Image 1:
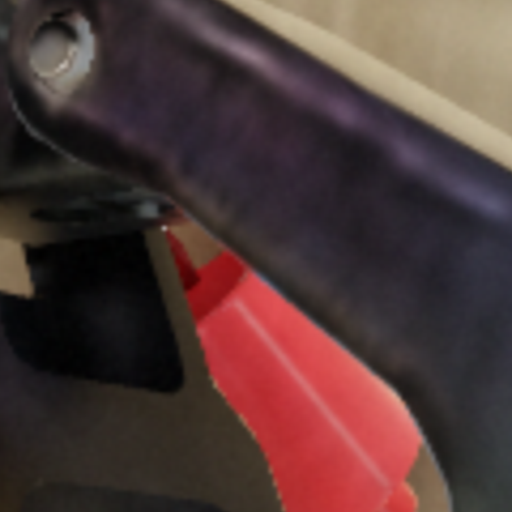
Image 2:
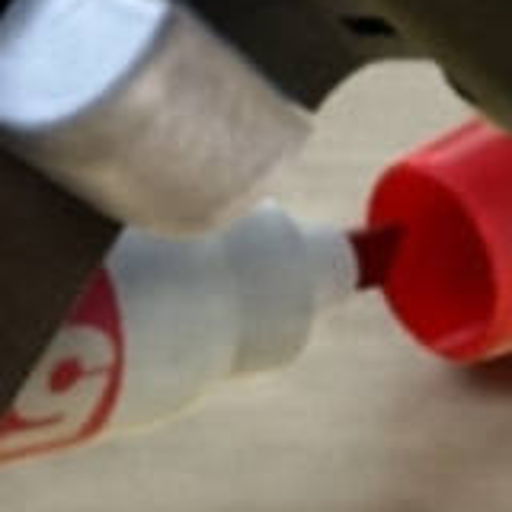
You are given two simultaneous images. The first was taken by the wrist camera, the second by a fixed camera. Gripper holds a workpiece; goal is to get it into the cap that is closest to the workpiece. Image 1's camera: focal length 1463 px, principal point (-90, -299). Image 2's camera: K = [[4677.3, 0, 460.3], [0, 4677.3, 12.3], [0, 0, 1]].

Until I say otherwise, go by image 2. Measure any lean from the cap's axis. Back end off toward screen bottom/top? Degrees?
Toward screen top, 8.6°
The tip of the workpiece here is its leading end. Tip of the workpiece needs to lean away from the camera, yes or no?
No
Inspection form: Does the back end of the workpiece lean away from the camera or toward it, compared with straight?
The back end leans 4.3° toward the camera.
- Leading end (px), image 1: (191, 282)
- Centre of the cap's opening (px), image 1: (199, 295)
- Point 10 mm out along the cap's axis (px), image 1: (135, 217)
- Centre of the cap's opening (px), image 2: (433, 262)
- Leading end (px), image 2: (397, 240)
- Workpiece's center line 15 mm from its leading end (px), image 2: (233, 274)
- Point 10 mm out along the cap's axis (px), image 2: (327, 307)
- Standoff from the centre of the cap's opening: 2.2 mm
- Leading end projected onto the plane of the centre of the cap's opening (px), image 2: (419, 230)
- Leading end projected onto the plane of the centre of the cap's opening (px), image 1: (205, 300)
